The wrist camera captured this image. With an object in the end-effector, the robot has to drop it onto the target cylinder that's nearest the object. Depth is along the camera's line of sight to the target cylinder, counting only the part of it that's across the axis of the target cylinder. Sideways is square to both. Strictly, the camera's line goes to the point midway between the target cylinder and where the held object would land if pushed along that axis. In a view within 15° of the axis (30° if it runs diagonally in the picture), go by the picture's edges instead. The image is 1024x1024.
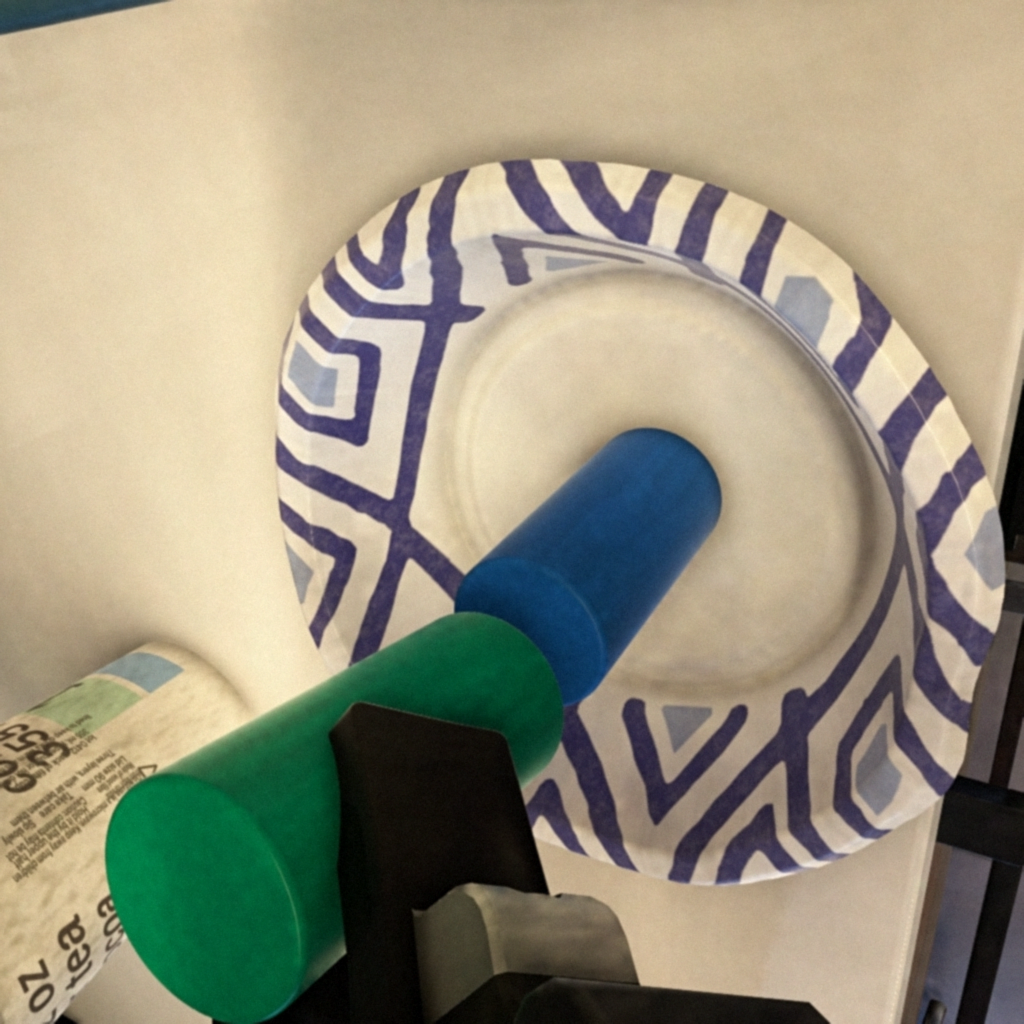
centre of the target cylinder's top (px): (525,636)
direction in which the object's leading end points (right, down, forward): [0.47, -0.20, 0.86]
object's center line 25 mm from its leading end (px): (390,764)
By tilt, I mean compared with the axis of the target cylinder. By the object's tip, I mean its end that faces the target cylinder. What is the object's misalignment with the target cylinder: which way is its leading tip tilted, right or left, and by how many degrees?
Right, 8 degrees
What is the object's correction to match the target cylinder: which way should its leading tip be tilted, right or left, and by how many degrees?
Left, 8 degrees
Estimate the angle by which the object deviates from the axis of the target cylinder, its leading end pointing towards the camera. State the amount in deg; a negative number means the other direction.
-11
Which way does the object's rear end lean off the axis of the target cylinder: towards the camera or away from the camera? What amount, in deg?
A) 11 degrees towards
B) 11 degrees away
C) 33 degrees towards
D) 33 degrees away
A
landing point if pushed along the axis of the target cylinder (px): (536,639)
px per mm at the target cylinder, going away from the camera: 4.3
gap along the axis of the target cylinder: 17.7 mm
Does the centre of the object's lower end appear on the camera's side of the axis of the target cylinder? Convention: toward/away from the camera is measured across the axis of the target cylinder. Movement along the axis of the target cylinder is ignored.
yes
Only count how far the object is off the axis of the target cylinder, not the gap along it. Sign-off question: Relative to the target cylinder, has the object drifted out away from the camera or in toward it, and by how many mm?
In toward the camera, 1.2 mm
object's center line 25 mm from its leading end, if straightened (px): (392,800)
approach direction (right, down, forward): [0.48, -0.42, 0.77]
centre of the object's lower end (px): (483,698)
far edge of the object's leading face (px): (434,749)
